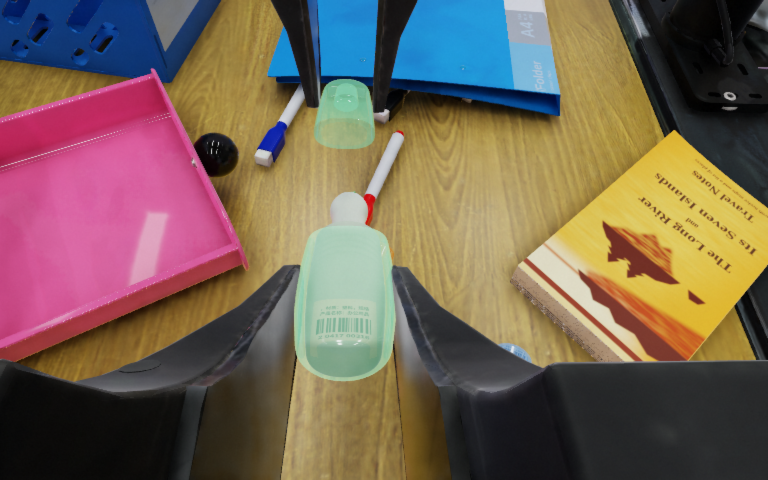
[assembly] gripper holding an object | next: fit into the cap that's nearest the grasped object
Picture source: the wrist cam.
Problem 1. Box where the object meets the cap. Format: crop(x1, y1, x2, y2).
crop(250, 80, 500, 330)
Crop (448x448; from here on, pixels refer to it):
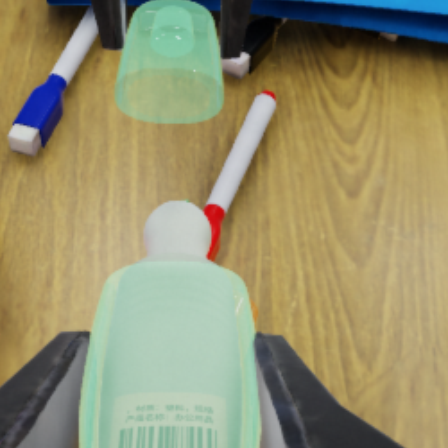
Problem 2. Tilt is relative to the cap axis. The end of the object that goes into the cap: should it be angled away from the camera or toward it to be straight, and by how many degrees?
Toward the camera, 10°
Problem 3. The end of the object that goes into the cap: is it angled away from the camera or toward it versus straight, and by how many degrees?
Away from the camera, 10°
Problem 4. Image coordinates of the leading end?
[179, 201]
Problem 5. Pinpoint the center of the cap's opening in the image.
[169, 97]
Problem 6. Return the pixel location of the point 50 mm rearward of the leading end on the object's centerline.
[172, 355]
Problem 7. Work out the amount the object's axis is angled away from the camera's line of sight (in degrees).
29 degrees
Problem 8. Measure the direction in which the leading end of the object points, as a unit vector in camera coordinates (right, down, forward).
[-0.04, -0.57, 0.82]
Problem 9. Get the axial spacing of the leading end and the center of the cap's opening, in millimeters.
33.5 mm
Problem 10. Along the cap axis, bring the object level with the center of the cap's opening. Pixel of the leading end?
[182, 108]
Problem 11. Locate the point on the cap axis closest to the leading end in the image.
[163, 189]
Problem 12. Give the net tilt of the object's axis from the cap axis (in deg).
10 degrees
